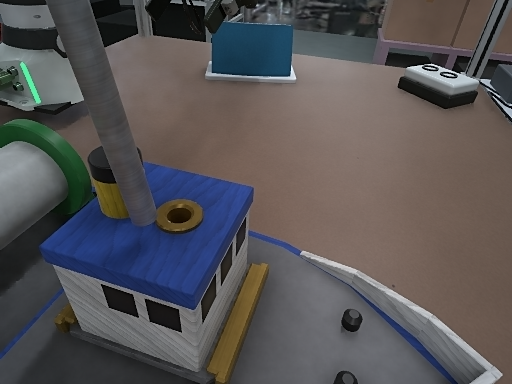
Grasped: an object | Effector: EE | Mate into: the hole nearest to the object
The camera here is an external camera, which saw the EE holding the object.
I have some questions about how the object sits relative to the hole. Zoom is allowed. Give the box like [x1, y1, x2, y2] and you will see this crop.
[60, 160, 220, 320]
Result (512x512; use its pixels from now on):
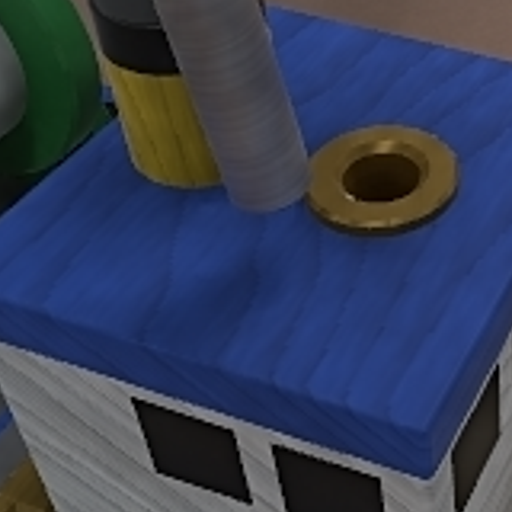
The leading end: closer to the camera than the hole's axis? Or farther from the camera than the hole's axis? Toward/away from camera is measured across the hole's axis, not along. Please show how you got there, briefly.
Leading end at (276, 197), hole at (381, 170)
Gap along the axis ≈ 5.9 mm
Pushed straight in, it lands at (284, 241)
Its miss has a component of 54.4 px closer to the camera
Scale that way ≈ 6.3 px/mm
Offset = 54.4 / 6.3 = 8.6 mm
=> Closer
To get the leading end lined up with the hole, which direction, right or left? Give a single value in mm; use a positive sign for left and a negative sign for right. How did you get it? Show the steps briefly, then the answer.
Leading end at (276, 197), hole at (381, 170)
Gap along the axis ≈ 5.9 mm
Pushed straight in, it lands at (284, 241)
Its miss has a component of 105.3 px left
Scale that way ≈ 9.83 px/mm
Offset = 105.3 / 9.83 = 10.7 mm
=> -10.7
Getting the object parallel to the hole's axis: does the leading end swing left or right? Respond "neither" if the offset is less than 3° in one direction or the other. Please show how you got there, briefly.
Leading end at (276, 197)
10 mm back along its center line: (248, 118)
If it were straight, that would be at (261, 117)
The difference has a component of 13.4 px left
At about 11.38 px/mm, that's 13.4 / 11.38 = 1.2 mm
Its rear end leans asin(1.2 / 10) = 7° that way, so its leading end points right
=> Left
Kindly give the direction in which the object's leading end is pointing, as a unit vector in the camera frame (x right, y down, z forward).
[0.07, 0.79, 0.61]
